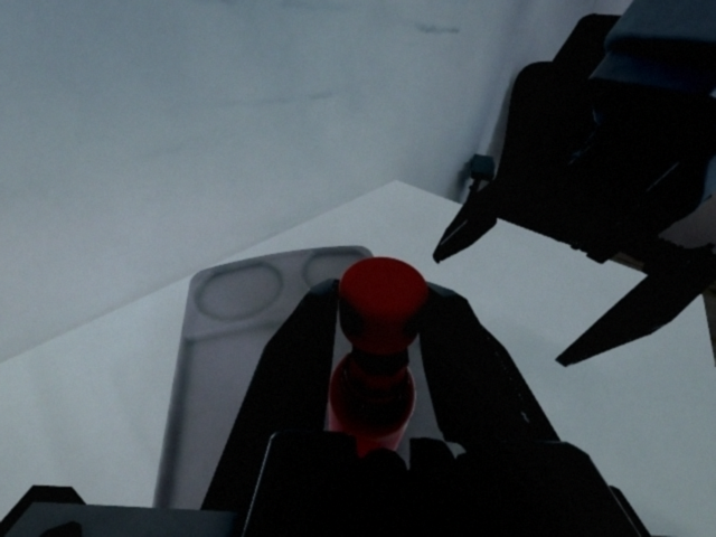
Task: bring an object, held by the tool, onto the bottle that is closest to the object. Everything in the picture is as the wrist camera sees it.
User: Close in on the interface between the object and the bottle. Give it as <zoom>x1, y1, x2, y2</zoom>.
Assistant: <zoom>310, 270, 450, 410</zoom>
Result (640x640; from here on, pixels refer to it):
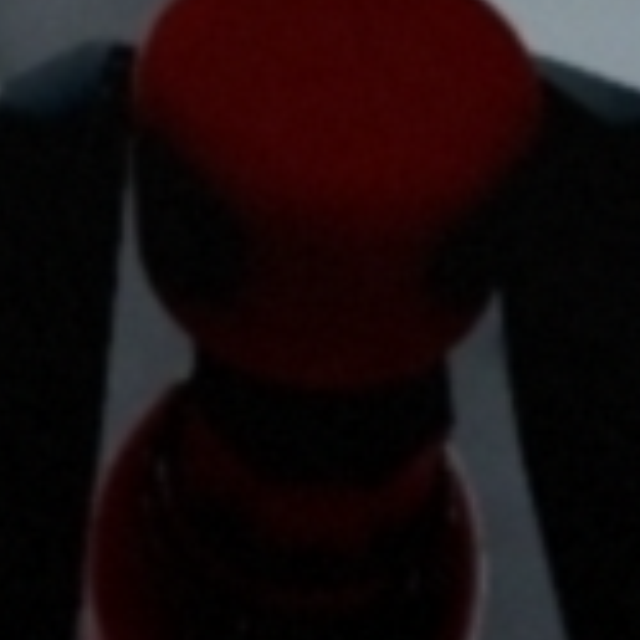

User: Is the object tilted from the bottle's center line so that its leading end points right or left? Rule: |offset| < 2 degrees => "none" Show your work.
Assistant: Leading end at [317, 228]
20 mm back along its center line: [340, 59]
If it were straight, that would be at [346, 56]
The difference has a component of 5.1 px left
At about 13.69 px/mm, that's 5.1 / 13.69 = 0.4 mm
Its top leans asin(0.4 / 20) = 1° that way, so its leading end points right
So: none

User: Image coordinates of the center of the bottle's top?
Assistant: [321, 361]

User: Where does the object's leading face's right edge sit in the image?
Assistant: [499, 263]

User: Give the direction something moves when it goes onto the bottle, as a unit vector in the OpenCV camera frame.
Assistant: [-0.06, 0.76, 0.65]

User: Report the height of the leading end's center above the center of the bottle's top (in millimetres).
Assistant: 16.0 mm

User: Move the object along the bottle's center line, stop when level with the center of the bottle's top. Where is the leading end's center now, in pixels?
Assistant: [298, 337]
